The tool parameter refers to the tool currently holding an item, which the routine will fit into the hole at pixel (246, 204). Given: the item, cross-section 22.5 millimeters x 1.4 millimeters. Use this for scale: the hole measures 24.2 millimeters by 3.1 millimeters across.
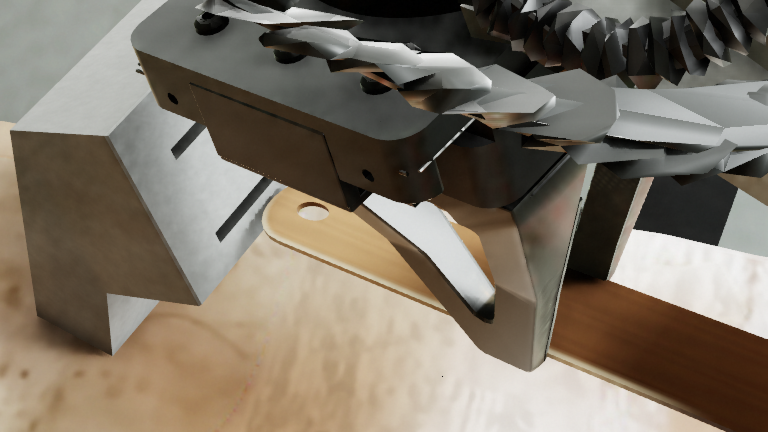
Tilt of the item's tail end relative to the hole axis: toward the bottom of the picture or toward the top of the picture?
down
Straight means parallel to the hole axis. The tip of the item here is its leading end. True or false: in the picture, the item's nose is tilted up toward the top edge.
True
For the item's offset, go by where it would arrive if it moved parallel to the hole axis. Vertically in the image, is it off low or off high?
High
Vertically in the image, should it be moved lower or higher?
Lower
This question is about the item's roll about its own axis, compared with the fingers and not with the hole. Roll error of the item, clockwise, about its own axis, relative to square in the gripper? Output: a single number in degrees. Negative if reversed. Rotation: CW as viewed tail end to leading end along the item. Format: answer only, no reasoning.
0
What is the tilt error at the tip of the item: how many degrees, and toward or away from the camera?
3° away from the camera
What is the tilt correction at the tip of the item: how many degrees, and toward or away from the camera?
3° toward the camera
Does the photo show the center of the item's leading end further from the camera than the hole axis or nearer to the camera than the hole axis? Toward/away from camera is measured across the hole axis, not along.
further
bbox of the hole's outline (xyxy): [215, 167, 276, 243]
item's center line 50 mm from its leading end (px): (430, 259)
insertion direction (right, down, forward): [-0.79, -0.07, 0.60]
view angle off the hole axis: 48 degrees
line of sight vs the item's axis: 47 degrees
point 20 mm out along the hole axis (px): (311, 210)
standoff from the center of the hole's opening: 1.5 mm
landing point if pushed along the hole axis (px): (270, 197)
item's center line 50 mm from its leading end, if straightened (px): (446, 212)
